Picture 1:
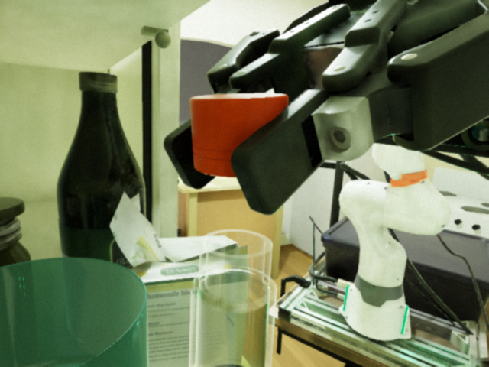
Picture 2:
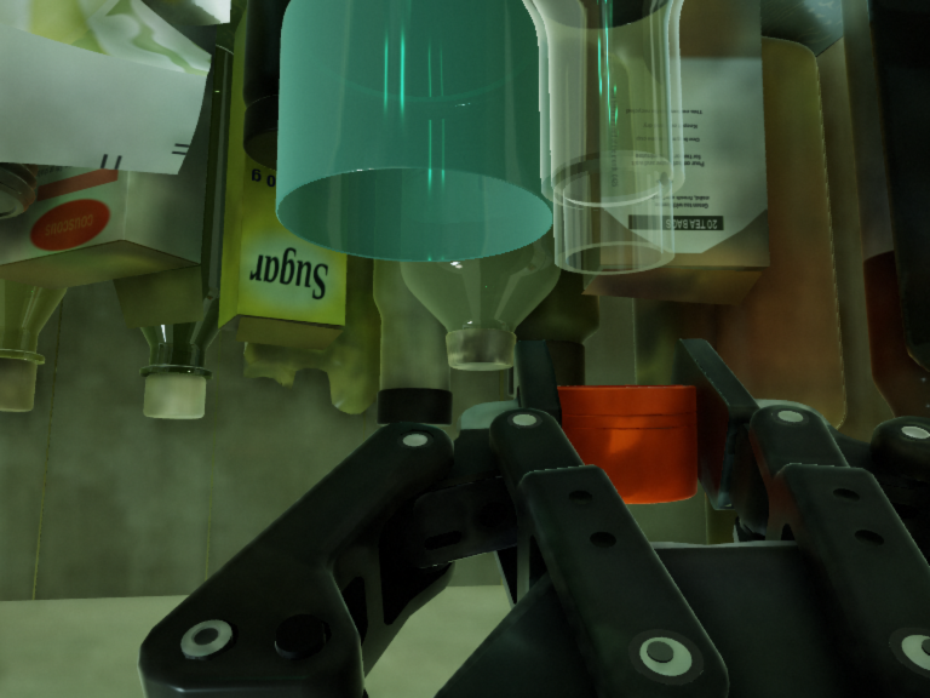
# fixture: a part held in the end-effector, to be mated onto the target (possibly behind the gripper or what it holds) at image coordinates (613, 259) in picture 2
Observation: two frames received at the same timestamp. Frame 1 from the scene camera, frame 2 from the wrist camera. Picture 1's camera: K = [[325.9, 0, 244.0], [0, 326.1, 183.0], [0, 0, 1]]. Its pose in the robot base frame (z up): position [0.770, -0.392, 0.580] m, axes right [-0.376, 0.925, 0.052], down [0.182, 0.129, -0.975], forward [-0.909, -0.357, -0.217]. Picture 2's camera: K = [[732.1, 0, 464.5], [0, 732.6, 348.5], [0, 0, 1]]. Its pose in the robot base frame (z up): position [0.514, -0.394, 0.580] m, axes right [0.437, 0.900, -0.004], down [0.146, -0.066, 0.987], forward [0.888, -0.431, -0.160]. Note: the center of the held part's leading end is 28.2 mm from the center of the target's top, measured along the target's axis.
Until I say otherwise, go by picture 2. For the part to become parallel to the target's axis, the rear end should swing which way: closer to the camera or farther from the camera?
Closer
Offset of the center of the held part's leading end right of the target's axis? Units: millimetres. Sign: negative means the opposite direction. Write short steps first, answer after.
Leading end at [618, 386], target at [613, 259]
Gap along the axis ≈ 28.2 mm
Pushed straight on, it lands at [614, 258]
Its miss has a component of 1.3 px right
Scale that way ≈ 4.63 px/mm
Offset = 1.3 / 4.63 = 0.3 mm
Final answer: 0.3
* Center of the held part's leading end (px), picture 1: [241, 164]
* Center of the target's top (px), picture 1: [236, 242]
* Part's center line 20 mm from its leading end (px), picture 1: [239, 103]
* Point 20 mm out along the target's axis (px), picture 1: [239, 187]
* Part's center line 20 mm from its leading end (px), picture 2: [620, 480]
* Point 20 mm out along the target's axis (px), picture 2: [616, 348]
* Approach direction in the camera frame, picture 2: [0.00, -0.99, 0.16]
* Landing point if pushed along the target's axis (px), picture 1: [237, 242]
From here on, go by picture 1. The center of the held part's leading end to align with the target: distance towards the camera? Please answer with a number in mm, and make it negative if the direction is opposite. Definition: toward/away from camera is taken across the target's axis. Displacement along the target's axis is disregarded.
0.1
